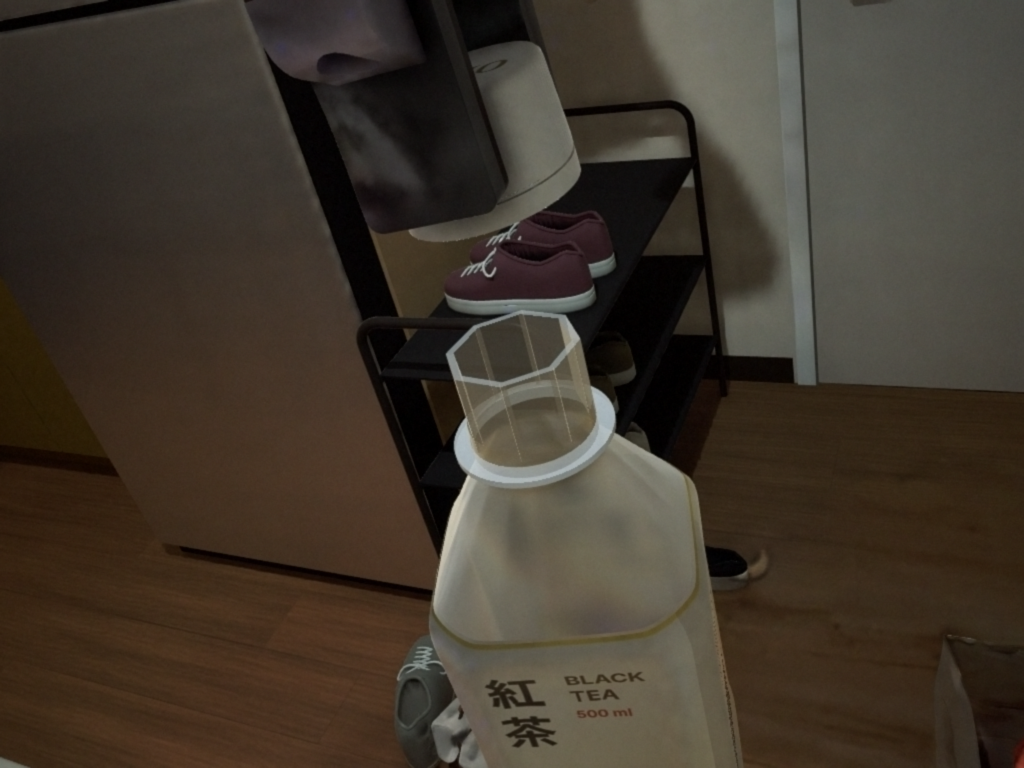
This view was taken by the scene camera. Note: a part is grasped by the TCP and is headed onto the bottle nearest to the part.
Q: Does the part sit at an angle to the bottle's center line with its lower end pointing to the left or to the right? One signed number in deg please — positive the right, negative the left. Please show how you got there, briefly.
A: Lower end at (493, 197)
10 mm back along its center line: (473, 142)
If it were straight, that would be at (479, 141)
The difference has a component of 5.6 px to the left
At about 6.12 px/mm, that's 5.6 / 6.12 = 0.9 mm
Its top leans asin(0.9 / 10) = 5° that way, so its lower end points to the right
Answer: 5
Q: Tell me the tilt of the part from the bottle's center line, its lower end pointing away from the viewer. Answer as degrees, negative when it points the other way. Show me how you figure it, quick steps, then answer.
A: Lower end at (493, 197)
10 mm back along its center line: (473, 142)
If it were straight, that would be at (479, 141)
The difference has a component of 0.7 px away from the viewer
At about 2.0 px/mm, that's 0.7 / 2.0 = 0.4 mm
Its top leans asin(0.4 / 10) = 2° that way, so its lower end points toward the viewer
Answer: -2
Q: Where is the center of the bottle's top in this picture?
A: (511, 346)
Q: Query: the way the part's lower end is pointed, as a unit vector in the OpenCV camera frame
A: [0.32, 0.80, 0.51]
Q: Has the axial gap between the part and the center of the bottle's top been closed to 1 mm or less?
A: No
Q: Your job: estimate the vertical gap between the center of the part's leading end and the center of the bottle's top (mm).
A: 29.1 mm
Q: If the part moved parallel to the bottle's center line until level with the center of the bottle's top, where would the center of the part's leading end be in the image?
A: (530, 340)
